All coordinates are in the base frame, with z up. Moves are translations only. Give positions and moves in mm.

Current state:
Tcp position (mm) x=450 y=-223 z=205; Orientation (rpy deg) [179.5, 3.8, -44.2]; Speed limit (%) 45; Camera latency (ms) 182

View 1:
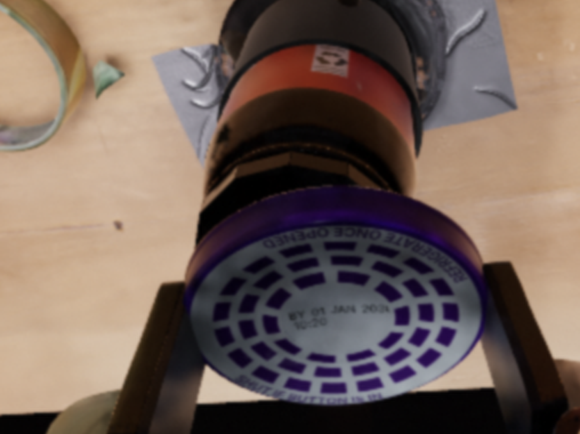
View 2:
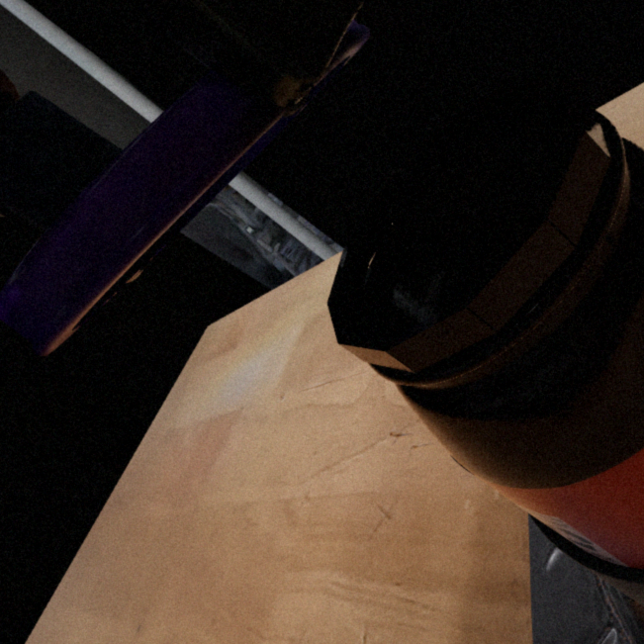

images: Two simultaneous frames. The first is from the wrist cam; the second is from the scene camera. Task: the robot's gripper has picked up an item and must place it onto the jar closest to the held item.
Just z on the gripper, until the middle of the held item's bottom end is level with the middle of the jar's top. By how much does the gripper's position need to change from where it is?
x=0 y=0 z=-31

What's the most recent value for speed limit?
45%

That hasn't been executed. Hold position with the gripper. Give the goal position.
x=450 y=-223 z=205
